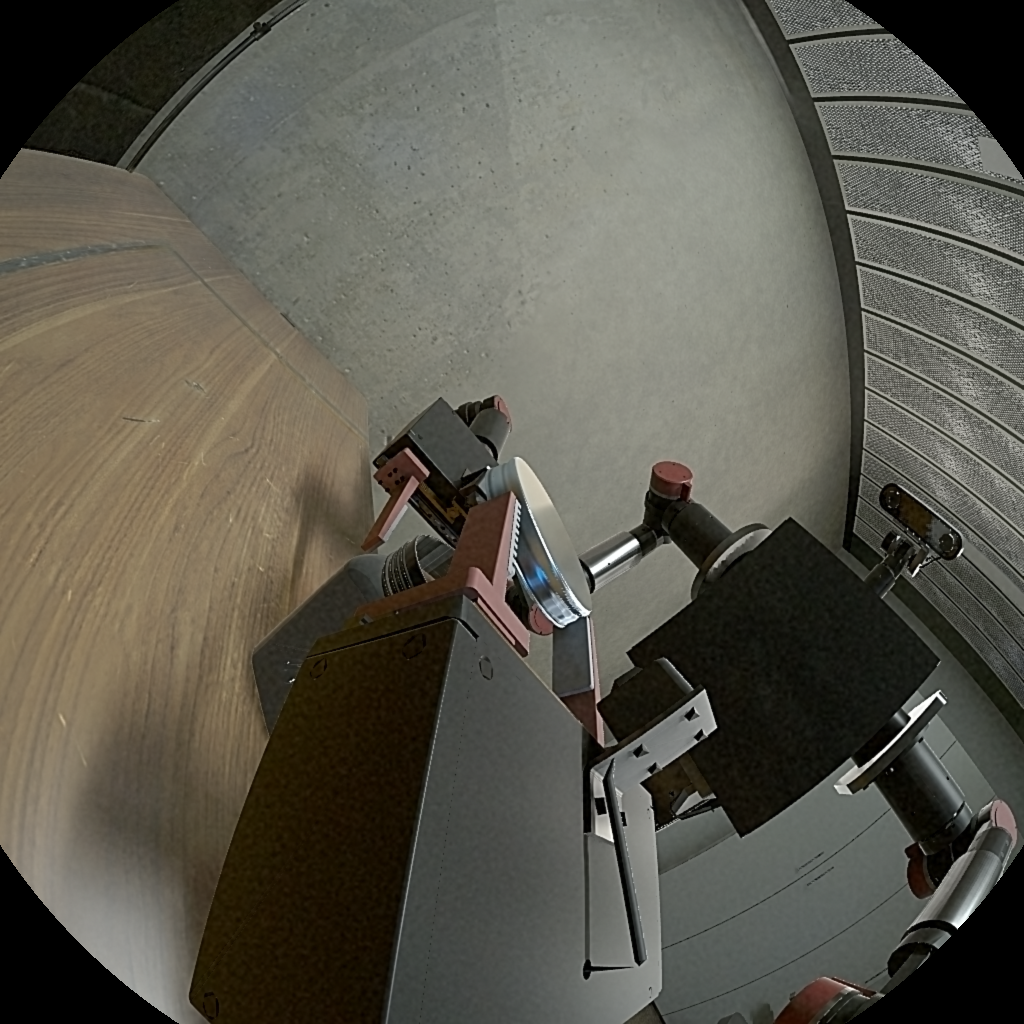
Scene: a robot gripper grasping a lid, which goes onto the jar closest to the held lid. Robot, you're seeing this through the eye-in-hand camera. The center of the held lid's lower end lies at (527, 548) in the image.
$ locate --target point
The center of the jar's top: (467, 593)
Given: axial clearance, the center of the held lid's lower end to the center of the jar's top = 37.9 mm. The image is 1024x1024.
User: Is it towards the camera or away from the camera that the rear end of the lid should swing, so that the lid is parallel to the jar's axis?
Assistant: away

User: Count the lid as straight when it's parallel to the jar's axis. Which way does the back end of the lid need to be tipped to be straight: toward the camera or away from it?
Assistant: The back end needs to be tipped away from the camera.
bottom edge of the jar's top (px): (514, 653)
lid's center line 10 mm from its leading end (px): (546, 539)
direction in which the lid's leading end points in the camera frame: [-0.88, 0.43, 0.21]
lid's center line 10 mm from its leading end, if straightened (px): (544, 535)
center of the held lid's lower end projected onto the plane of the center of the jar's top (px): (467, 594)
